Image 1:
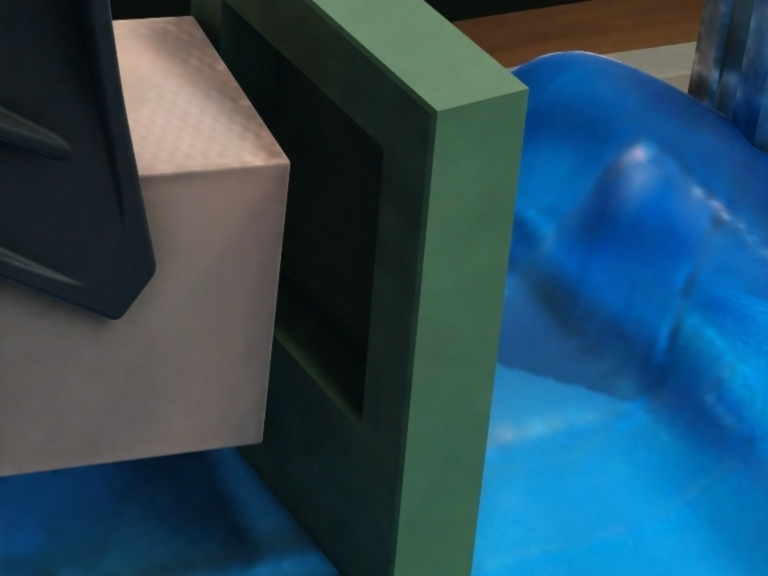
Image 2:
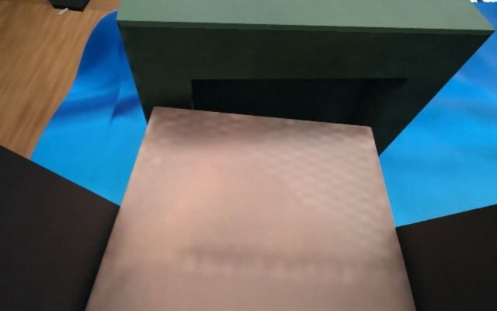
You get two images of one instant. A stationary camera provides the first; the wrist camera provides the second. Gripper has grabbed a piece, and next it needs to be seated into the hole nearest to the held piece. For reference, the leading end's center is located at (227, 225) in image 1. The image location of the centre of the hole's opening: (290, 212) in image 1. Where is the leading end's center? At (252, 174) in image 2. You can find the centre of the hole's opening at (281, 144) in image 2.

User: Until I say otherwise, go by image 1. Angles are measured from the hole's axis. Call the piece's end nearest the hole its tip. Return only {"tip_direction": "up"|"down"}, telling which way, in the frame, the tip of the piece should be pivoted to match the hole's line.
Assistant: {"tip_direction": "up"}
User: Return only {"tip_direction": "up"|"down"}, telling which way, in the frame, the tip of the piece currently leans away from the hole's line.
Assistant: {"tip_direction": "down"}
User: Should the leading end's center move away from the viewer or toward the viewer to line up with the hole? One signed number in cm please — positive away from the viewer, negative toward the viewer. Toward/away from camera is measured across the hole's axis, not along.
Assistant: -1.22
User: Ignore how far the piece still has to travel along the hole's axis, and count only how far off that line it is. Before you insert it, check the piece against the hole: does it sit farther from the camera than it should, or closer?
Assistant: Farther
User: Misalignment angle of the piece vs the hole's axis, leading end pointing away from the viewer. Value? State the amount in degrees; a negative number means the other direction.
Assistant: -6.3
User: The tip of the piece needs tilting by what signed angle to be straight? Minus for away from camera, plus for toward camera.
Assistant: -6.3°
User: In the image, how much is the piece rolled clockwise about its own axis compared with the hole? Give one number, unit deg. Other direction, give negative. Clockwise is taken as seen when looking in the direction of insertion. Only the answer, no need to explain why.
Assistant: -1.5
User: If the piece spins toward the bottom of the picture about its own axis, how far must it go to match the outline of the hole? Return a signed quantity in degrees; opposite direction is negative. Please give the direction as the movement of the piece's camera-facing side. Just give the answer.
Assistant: 1.5
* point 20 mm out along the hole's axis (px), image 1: (194, 238)
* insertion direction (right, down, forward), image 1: [0.86, -0.25, 0.45]
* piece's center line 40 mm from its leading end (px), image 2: (245, 302)
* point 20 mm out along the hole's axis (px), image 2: (292, 198)
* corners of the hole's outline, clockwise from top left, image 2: (189, 78), (408, 78), (331, 179), (198, 187)
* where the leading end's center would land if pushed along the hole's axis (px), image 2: (250, 156)
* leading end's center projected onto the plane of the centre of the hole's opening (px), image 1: (263, 216)
